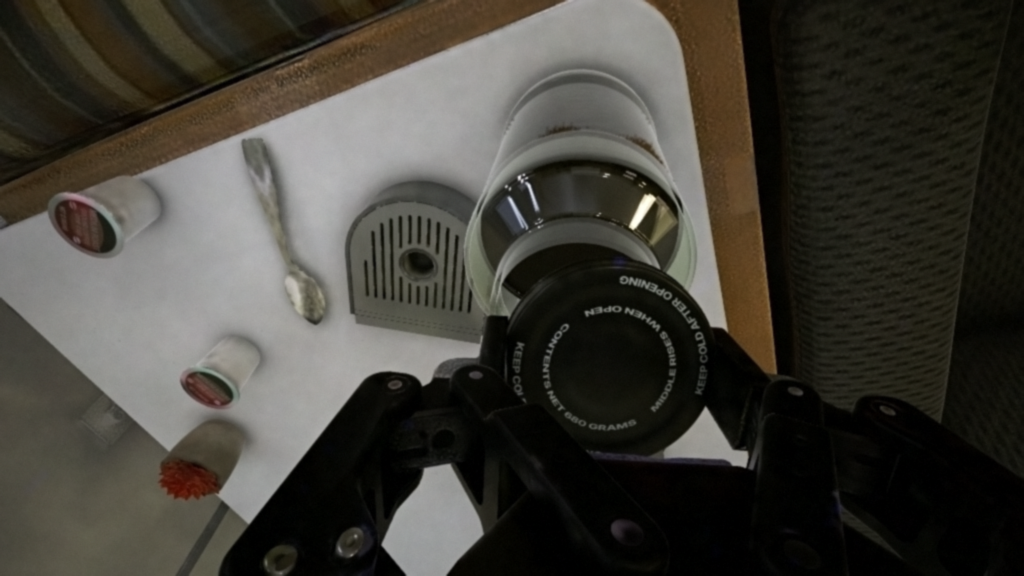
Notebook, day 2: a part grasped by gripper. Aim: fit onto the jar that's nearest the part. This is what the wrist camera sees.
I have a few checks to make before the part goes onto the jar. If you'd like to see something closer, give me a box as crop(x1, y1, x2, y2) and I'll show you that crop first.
crop(420, 176, 820, 576)
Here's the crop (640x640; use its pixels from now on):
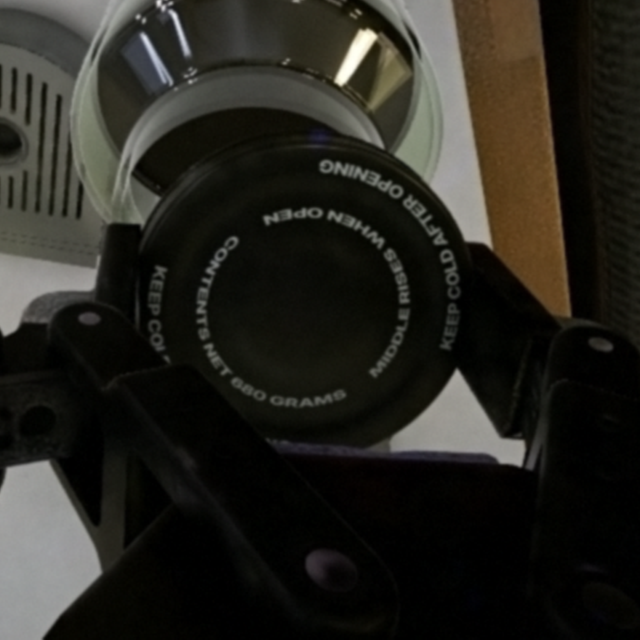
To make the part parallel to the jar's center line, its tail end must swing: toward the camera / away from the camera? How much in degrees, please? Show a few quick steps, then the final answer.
Leading end at (294, 292)
10 mm back along its center line: (303, 312)
If it were straight, that would be at (296, 328)
The difference has a component of 13.3 px toward the camera
At about 3.81 px/mm, that's 13.3 / 3.81 = 3.5 mm
Its tail end leans asin(3.5 / 10) = 20° that way, so its leading end points away from the camera
Answer: 20 degrees away
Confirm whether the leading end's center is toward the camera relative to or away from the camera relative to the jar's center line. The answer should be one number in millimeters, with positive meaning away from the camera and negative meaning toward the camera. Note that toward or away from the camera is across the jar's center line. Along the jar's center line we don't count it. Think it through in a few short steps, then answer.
Leading end at (294, 292), jar at (251, 222)
Gap along the axis ≈ 13.8 mm
Pushed straight on, it lands at (291, 249)
Its miss has a component of 28.2 px away from the camera
Scale that way ≈ 3.66 px/mm
Offset = 28.2 / 3.66 = 7.7 mm
Answer: 7.7
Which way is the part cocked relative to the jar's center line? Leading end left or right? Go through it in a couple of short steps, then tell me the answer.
Leading end at (294, 292)
10 mm back along its center line: (303, 312)
If it were straight, that would be at (296, 328)
The difference has a component of 7.3 px right
At about 5.31 px/mm, that's 7.3 / 5.31 = 1.4 mm
Its tail end leans asin(1.4 / 10) = 8° that way, so its leading end points left
Answer: Left
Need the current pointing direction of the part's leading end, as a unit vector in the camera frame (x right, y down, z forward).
[0.00, -0.23, 0.97]
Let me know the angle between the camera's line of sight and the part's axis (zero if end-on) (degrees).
23
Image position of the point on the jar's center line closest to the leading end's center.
(251, 264)
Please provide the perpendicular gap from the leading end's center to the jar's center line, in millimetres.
11.3
